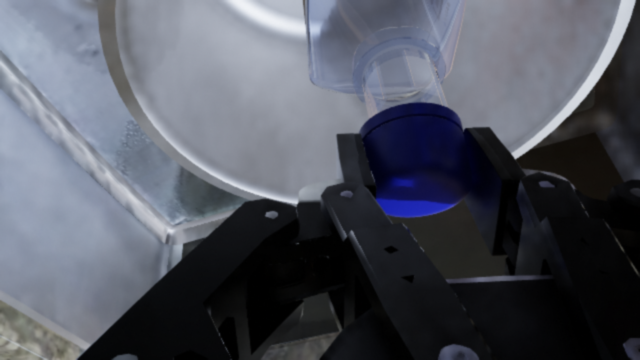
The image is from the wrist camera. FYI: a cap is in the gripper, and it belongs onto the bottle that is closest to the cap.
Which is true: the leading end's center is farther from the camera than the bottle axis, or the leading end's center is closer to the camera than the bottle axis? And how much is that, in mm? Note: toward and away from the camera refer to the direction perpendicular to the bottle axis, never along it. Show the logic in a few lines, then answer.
Leading end at (409, 134), bottle at (410, 117)
Gap along the axis ≈ 9.6 mm
Pushed straight on, it lands at (403, 112)
Its miss has a component of 6.7 px closer to the camera
Scale that way ≈ 2.21 px/mm
Offset = 6.7 / 2.21 = 3.0 mm
=> Closer, 3.0 mm
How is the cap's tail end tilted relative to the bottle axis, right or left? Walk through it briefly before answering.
Leading end at (409, 134)
20 mm back along its center line: (418, 191)
If it were straight, that would be at (422, 184)
The difference has a component of 5.3 px left
At about 3.55 px/mm, that's 5.3 / 3.55 = 1.5 mm
Its tail end leans asin(1.5 / 20) = 4° that way, so its leading end points right
=> Left
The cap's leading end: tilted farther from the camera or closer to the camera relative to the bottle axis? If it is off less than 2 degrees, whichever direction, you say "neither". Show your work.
If it were straight, the cap would be seen about 47° from end-on
It's seen about 57° from end-on
Its tail end leans 57 - 47 = 10° farther from the camera, so its leading end points closer to the camera
=> Closer
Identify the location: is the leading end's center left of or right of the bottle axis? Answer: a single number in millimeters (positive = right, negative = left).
-1.5
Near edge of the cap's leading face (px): (400, 104)
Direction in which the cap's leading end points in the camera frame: [-0.06, -0.86, 0.50]
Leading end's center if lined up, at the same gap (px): (415, 139)
